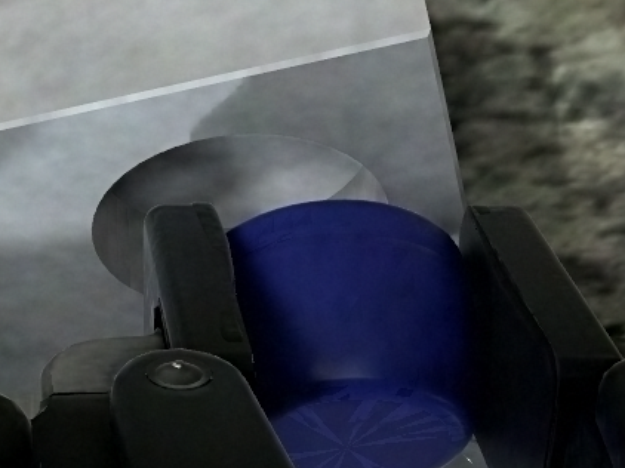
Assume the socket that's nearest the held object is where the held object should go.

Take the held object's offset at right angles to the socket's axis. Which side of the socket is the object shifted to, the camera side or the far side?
The camera side, 6 mm.

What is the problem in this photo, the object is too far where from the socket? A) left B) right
B

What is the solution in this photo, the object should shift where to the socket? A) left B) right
A

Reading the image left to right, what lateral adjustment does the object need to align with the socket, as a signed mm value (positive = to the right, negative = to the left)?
-10 mm

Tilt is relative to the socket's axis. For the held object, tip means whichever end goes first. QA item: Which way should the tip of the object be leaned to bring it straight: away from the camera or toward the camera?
The tip should be leaned 3° away from the camera.

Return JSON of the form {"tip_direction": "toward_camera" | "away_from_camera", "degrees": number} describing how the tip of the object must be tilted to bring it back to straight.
{"tip_direction": "away_from_camera", "degrees": 3}

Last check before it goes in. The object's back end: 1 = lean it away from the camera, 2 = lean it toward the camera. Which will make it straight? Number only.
2
